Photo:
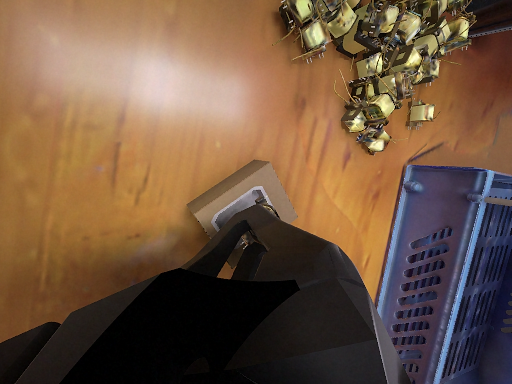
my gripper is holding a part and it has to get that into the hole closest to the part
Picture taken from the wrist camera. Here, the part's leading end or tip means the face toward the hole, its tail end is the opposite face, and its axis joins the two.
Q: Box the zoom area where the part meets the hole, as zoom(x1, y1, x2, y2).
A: zoom(200, 150, 310, 260)
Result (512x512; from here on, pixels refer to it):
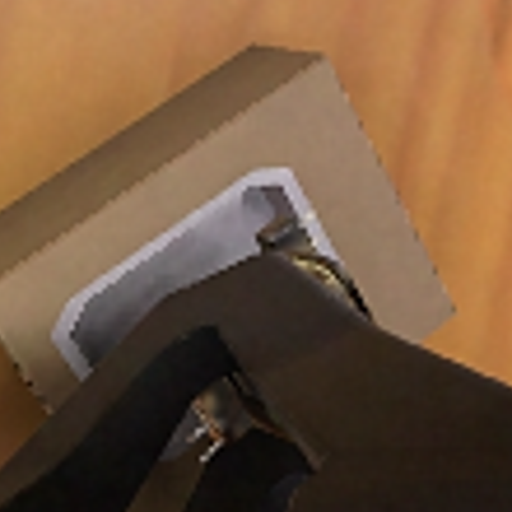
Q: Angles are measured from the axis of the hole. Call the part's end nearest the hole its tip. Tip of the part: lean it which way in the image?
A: Right
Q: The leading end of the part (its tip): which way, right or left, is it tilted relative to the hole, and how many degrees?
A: Left, 8°
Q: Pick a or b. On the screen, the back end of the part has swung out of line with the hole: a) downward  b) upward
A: b
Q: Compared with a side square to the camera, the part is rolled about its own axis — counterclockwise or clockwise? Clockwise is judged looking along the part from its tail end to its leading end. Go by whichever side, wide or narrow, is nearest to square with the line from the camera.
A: Clockwise
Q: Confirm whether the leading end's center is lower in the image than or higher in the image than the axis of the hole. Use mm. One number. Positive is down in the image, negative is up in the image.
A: -2.3
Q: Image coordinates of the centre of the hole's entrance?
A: (214, 315)
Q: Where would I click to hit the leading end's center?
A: (249, 331)
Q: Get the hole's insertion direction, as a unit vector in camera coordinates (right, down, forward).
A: [-0.41, -0.18, 0.89]
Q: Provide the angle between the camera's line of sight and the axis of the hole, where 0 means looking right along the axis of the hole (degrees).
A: 28°
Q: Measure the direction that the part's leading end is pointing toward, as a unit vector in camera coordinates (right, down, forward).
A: [-0.54, -0.07, 0.84]
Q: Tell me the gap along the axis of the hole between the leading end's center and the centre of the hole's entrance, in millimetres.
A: 13.8 mm
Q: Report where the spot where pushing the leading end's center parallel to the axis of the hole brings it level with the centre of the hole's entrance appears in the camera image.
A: (202, 298)
